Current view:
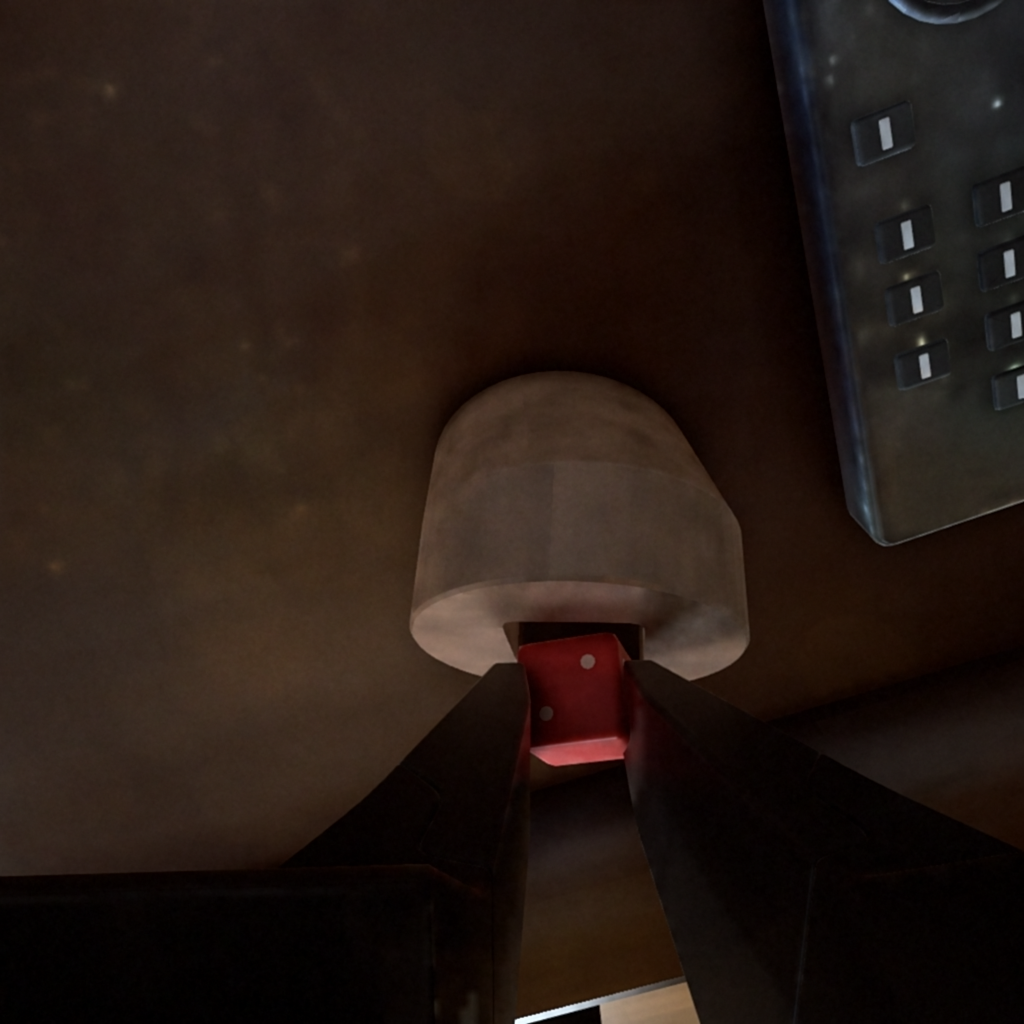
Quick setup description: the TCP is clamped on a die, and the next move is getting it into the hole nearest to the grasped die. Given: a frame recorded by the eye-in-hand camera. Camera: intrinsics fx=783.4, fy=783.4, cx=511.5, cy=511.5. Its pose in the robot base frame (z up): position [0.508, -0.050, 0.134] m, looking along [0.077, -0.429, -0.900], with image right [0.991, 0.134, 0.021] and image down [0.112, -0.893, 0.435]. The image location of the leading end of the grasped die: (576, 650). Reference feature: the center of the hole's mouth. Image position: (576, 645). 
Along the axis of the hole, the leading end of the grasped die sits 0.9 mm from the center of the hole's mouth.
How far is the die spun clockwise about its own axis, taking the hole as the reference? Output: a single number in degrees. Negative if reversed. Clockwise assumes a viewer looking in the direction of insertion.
-10
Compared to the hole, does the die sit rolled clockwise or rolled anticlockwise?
Anticlockwise
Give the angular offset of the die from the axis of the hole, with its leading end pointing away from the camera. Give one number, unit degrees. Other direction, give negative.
1
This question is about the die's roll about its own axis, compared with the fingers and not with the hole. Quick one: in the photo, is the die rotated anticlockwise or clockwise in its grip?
It's rotated anticlockwise in its grip.
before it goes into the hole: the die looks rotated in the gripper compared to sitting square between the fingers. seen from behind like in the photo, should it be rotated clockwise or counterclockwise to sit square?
clockwise
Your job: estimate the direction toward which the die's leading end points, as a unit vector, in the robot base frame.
[-0.10, 0.57, -0.82]
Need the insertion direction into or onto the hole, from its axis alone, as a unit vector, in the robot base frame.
[0.00, 0.60, -0.80]
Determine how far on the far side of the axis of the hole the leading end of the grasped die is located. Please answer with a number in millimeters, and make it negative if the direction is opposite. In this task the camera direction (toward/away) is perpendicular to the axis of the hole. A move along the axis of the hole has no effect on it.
0
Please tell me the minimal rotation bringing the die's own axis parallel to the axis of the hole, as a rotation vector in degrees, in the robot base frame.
[2, -5, -4]
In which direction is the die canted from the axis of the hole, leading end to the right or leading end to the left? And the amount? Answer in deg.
Left, 6°
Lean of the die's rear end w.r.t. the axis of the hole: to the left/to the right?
Right
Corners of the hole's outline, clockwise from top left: (499, 621), (645, 622), (643, 667), (518, 664)
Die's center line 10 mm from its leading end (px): (582, 722)
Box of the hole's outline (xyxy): [499, 621, 645, 667]
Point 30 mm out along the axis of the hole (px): (570, 879)
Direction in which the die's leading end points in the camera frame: [-0.04, -0.87, 0.48]
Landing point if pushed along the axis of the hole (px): (576, 644)
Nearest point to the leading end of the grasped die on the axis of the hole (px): (575, 651)
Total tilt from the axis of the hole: 6°
